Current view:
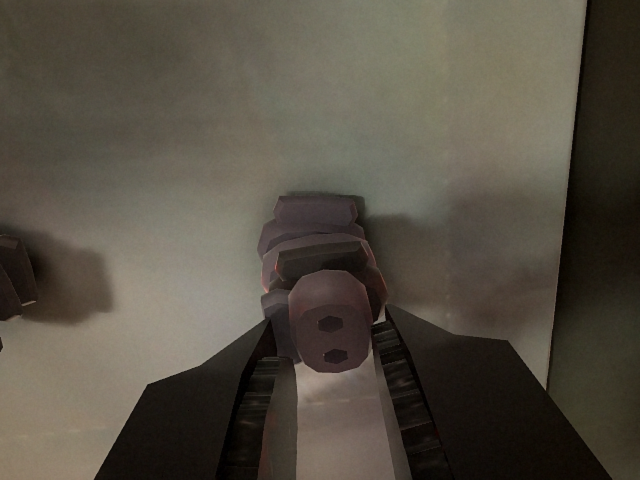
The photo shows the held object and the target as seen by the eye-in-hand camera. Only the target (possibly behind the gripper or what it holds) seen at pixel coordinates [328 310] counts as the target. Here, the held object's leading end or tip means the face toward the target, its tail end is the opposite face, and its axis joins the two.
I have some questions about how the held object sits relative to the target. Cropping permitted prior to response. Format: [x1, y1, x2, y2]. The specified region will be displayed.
[240, 210, 450, 420]
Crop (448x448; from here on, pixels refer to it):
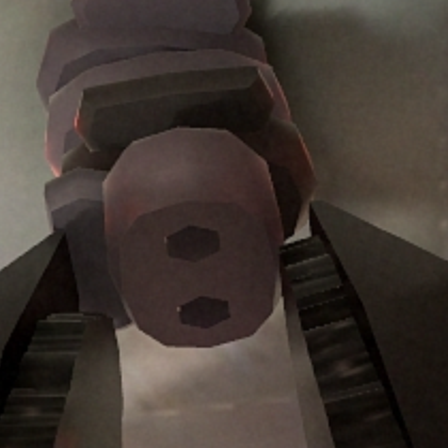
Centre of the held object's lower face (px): (191, 206)
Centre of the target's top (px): (189, 215)
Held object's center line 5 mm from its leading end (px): (196, 256)
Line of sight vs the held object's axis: 51°
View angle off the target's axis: 39°
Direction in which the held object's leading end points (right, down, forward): [-0.07, -0.70, 0.71]
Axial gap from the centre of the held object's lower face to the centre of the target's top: 2.6 mm
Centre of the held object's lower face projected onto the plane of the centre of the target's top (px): (188, 187)
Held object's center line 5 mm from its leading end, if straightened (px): (195, 246)
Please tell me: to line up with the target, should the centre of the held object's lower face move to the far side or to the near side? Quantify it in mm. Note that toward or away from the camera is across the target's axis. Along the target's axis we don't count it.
Far side, 2.9 mm
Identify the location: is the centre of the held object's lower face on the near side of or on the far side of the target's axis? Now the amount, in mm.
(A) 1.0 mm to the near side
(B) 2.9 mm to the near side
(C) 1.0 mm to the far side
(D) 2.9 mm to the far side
B
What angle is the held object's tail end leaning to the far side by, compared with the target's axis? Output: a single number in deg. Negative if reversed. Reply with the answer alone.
13
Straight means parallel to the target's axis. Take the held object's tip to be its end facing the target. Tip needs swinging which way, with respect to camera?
Away from the camera.
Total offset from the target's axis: 2.9 mm
